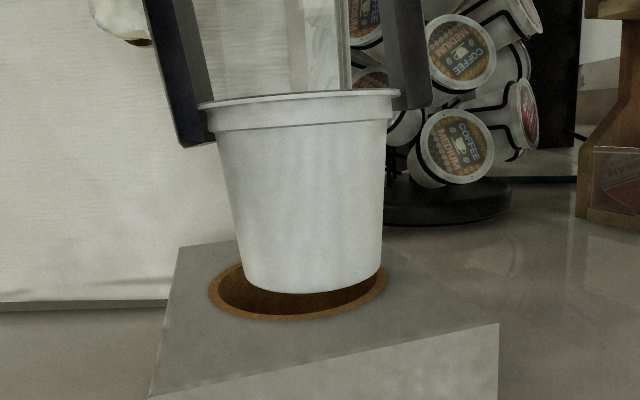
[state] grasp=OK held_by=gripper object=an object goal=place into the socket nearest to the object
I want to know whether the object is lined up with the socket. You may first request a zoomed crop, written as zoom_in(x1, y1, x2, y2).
zoom_in(100, 20, 430, 350)
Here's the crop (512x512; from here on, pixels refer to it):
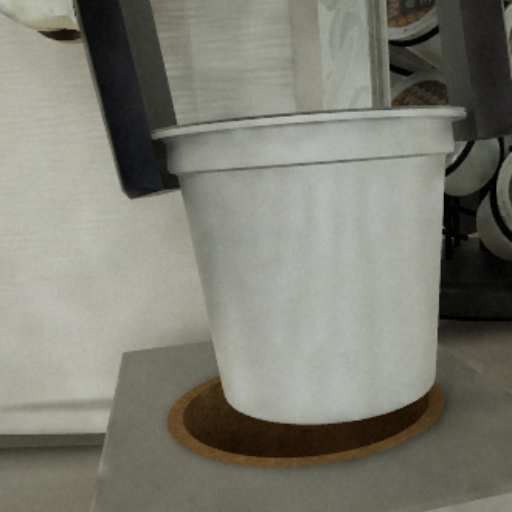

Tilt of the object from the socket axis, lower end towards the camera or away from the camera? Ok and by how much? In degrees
towards, 1.4°

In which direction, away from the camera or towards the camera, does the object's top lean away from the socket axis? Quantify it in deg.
away, 1.4°

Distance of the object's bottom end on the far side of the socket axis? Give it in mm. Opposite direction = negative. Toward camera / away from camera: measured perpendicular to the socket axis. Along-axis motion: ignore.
-1.0

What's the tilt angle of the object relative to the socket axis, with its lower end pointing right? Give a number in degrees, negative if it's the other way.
0.6
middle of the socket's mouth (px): [307, 399]
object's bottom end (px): [330, 384]
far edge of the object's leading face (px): [326, 353]
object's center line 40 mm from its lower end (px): [311, 153]
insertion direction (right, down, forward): [0.06, 0.98, 0.20]
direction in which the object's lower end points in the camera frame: [0.07, 0.98, 0.18]
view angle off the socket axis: 67.9°
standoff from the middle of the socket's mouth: 3.0 mm
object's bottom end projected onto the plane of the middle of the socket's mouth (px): [331, 400]
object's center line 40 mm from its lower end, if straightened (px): [314, 152]
